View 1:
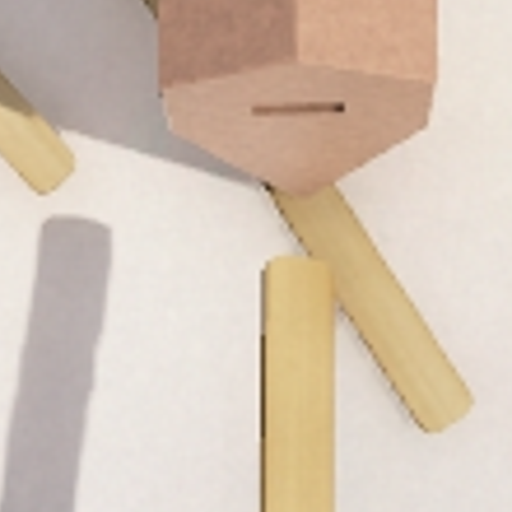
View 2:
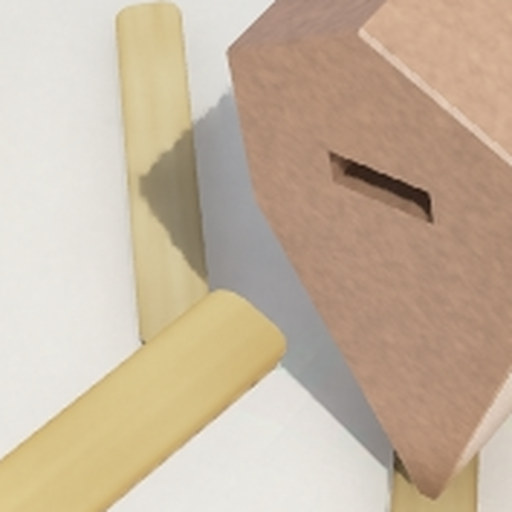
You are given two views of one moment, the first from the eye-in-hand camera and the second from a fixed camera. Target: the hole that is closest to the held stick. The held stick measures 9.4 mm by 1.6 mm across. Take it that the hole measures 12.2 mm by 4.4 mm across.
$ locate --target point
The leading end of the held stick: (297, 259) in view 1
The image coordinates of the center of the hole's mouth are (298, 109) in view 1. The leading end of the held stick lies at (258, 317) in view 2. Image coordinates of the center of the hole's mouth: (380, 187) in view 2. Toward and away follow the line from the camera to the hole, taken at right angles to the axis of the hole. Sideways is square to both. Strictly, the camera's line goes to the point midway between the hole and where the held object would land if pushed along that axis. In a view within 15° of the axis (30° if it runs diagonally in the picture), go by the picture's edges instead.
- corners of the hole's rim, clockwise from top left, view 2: (328, 150), (429, 192), (433, 224), (333, 182)
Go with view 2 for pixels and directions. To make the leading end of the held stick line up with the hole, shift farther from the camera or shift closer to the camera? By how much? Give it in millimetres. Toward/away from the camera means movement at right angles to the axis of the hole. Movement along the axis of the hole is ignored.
0 mm
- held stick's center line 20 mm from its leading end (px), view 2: (121, 429)
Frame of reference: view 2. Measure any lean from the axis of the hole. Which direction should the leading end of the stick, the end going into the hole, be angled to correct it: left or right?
left
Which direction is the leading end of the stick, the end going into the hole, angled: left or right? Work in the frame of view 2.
right
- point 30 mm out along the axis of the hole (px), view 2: (195, 387)
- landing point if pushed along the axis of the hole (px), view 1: (297, 109)
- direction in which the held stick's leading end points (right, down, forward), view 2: [0.61, -0.51, 0.61]
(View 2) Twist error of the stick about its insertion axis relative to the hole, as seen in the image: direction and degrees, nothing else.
clockwise 22.5°
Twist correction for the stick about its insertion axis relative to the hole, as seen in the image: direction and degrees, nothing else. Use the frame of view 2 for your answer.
counterclockwise 22.5°
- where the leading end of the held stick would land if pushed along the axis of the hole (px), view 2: (379, 186)
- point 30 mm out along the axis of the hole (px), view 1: (299, 334)
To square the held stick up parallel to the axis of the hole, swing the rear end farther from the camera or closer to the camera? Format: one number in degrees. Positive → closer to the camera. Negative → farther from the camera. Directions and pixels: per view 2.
-8.3
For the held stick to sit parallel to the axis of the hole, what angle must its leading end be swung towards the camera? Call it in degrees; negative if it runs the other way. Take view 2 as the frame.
8.3
